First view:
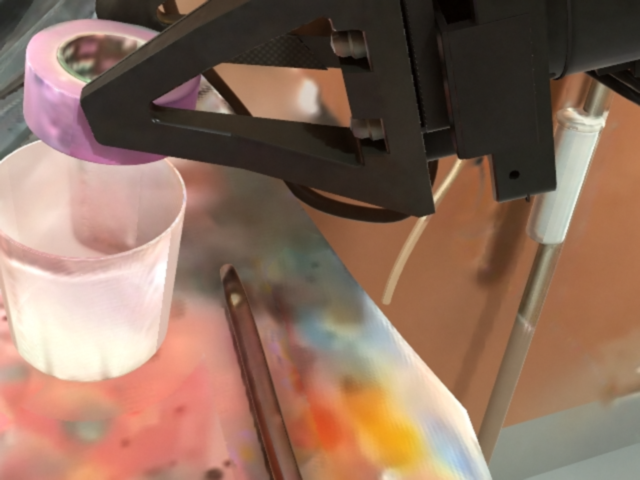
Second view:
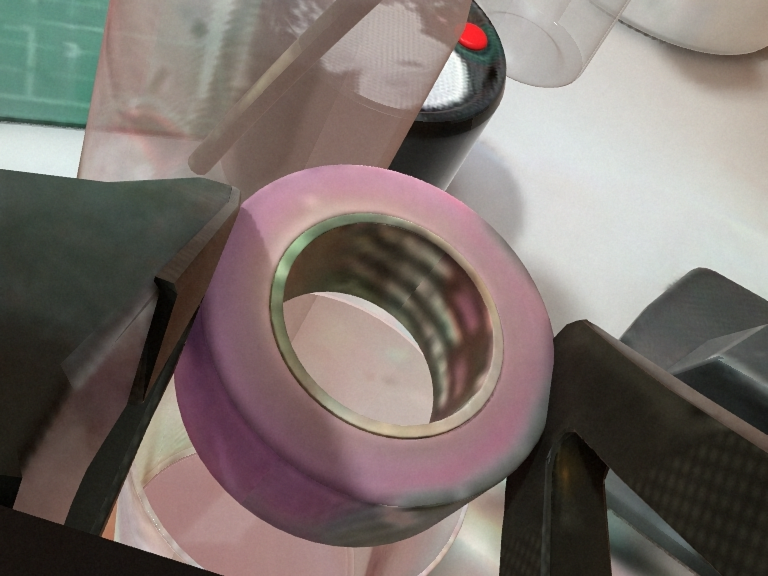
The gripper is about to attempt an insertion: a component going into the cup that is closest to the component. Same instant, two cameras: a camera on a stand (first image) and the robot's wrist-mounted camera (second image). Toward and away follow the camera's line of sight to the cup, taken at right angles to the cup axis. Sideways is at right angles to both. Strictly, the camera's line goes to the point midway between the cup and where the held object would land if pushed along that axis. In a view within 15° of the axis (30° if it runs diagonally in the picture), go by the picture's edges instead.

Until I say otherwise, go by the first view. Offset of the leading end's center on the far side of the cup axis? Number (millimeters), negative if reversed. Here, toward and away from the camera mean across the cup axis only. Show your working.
The first view: leading end at [109, 117], cup at [86, 191]
The second view: leading end at [342, 379], cup at [309, 433]
Let g be the gap along the axis, d the offset away from the first view's camera, and s the offset to the right in the first view
s ≈ 6.2 mm
In the first view it looks 19.0 mm out along the axis: 0.77 g + 0.63 d - 0.01 s = 19.0
In the second view it looks 0.0 mm across the axis (right is positive): 0.94 d + 0.35 s = 0.0
Solving: g = 26.6 mm, d = -2.3 mm
Answer: -2.3
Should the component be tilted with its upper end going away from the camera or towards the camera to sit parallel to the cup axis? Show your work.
If it were straight, the component would be seen about 55° from end-on
It's seen about 58° from end-on
Its upper end leans 58 - 55 = 3° away from the camera, so its leading end points towards the camera
Answer: towards
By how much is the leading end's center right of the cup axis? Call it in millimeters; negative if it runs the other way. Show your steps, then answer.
Leading end at [109, 117], cup at [86, 191]
Gap along the axis ≈ 26.5 mm
Pushed straight in, it lands at [109, 197]
Its miss has a component of 23.1 px right
Scale that way ≈ 3.72 px/mm
Offset = 23.1 / 3.72 = 6.2 mm
Answer: +6.2
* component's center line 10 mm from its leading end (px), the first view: [113, 84]
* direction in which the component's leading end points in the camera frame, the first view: [-0.23, 0.77, 0.60]
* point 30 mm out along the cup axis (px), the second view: [372, 329]
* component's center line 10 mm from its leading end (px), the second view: [370, 345]
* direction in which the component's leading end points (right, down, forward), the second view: [-0.36, 0.48, 0.80]
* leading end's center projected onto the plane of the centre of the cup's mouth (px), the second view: [289, 466]
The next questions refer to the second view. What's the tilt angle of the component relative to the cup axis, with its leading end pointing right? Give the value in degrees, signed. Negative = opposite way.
-4
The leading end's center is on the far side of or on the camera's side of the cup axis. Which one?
camera's side
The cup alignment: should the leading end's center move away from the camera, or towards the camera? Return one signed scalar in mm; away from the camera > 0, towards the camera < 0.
+6.6
